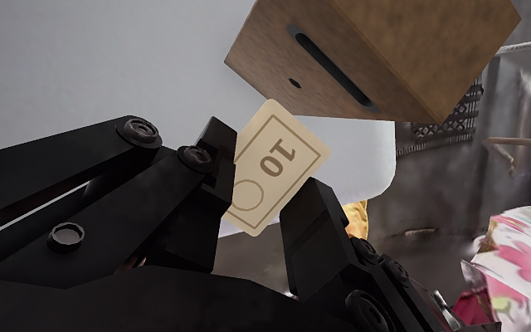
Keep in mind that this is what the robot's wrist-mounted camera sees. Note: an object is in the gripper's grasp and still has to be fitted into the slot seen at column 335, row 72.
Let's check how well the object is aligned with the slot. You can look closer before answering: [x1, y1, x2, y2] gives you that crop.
[160, 0, 460, 300]
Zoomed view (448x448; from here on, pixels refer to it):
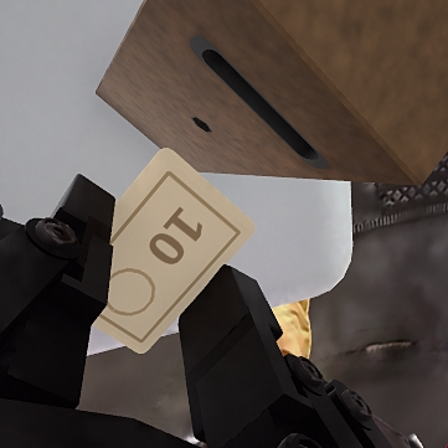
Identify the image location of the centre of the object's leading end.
[214, 186]
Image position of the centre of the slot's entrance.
[262, 108]
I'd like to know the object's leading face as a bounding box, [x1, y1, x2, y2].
[163, 143, 261, 228]
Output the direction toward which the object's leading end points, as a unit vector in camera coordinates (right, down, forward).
[0.64, -0.75, -0.16]
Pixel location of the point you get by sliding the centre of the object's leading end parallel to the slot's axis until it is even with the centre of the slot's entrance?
[253, 134]
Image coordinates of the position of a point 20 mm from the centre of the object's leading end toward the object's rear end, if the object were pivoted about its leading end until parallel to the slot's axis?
[153, 267]
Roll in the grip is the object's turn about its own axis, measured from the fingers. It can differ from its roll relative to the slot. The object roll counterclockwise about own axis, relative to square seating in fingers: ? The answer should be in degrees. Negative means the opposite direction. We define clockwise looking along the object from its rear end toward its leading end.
-1
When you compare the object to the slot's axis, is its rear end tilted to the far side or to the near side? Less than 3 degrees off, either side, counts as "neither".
far side
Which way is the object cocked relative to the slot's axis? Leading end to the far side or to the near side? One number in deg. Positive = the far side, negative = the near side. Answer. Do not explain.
-8
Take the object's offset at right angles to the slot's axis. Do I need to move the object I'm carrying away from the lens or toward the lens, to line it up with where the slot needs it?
I need to move it toward the lens.
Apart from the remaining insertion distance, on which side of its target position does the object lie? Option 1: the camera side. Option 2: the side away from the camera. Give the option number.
2
